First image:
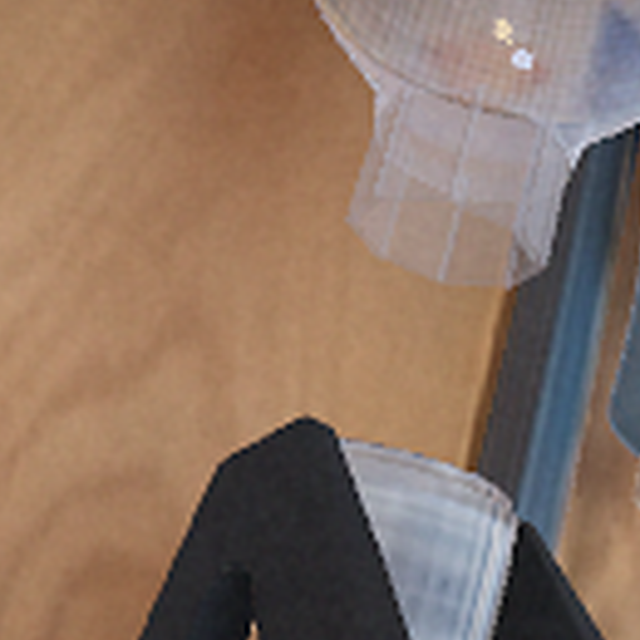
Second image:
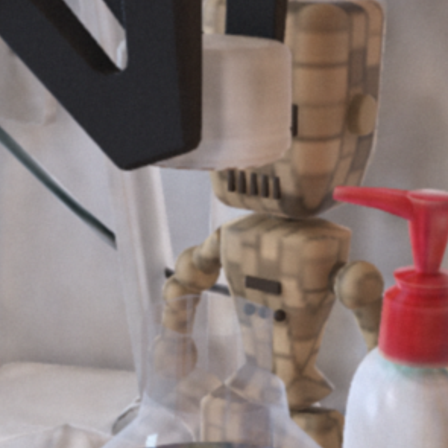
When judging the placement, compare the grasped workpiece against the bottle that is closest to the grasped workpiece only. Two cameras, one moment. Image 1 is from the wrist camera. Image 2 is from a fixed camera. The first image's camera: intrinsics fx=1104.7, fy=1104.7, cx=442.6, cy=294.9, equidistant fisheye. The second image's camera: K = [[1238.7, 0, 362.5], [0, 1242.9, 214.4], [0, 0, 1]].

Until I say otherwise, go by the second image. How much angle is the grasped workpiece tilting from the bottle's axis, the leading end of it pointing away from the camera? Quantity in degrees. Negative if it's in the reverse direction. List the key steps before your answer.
Leading end at [203, 155]
10 mm back along its center line: [204, 96]
If it were straight, that would be at [205, 96]
The difference has a component of 0.1 px farther from the camera
At about 0.96 px/mm, that's 0.1 / 0.96 = 0.1 mm
Its rear end leans asin(0.1 / 10) = 1° that way, so its leading end points closer to the camera
Final answer: -1
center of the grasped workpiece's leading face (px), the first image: [387, 474]
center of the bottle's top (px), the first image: [445, 244]
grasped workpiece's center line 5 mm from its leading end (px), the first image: [377, 519]
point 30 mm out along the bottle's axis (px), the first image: [380, 489]
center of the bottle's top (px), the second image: [209, 315]
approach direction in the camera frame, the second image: [-0.06, 0.97, 0.25]
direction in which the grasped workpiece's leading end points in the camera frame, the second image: [-0.04, 0.97, 0.23]
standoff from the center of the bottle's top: 28.5 mm
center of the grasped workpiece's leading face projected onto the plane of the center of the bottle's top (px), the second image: [200, 315]
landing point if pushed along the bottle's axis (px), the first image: [449, 239]
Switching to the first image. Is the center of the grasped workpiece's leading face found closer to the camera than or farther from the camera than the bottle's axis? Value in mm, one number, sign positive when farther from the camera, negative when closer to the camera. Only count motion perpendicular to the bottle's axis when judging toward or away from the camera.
-1.6
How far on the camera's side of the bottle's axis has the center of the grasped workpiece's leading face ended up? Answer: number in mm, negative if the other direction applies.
1.6
